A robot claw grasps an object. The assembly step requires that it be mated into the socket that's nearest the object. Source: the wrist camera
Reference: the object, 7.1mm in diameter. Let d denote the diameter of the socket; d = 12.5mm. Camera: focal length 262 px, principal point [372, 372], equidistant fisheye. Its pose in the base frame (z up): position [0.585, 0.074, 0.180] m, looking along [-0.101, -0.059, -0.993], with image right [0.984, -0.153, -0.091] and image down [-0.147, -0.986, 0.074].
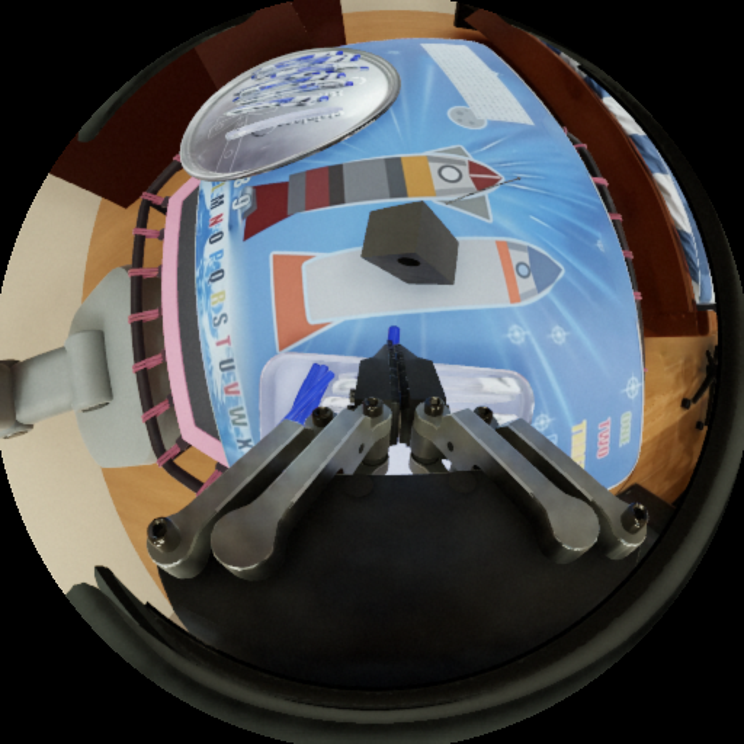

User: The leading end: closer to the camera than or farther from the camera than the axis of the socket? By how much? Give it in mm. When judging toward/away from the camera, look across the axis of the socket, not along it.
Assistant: Can't tell exactly from this view: somewhere between 8.0 mm closer and 2.0 mm farther. A closer look or another angle would help.

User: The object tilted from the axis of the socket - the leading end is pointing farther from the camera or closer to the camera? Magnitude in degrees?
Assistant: Can't tell exactly from this view: somewhere between 23° closer and 6° farther. I'd look again from closer, or from another side.

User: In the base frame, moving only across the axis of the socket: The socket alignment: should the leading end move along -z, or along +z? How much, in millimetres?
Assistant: Can't tell exactly from this view: probably between 7.0 mm -z and 3.0 mm +z. A closer look or another angle would help.

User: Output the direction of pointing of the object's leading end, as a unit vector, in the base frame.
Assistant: [0.23, 0.97, 0.01]

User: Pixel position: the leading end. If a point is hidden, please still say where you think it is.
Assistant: [394, 326]

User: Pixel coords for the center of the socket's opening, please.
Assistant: [408, 262]

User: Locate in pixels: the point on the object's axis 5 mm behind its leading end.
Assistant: [393, 336]

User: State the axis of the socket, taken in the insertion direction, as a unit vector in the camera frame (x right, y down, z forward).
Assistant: [0.17, -0.98, -0.09]

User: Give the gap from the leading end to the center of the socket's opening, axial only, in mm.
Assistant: 35.7 mm

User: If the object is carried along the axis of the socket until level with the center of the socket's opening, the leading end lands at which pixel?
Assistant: [405, 260]
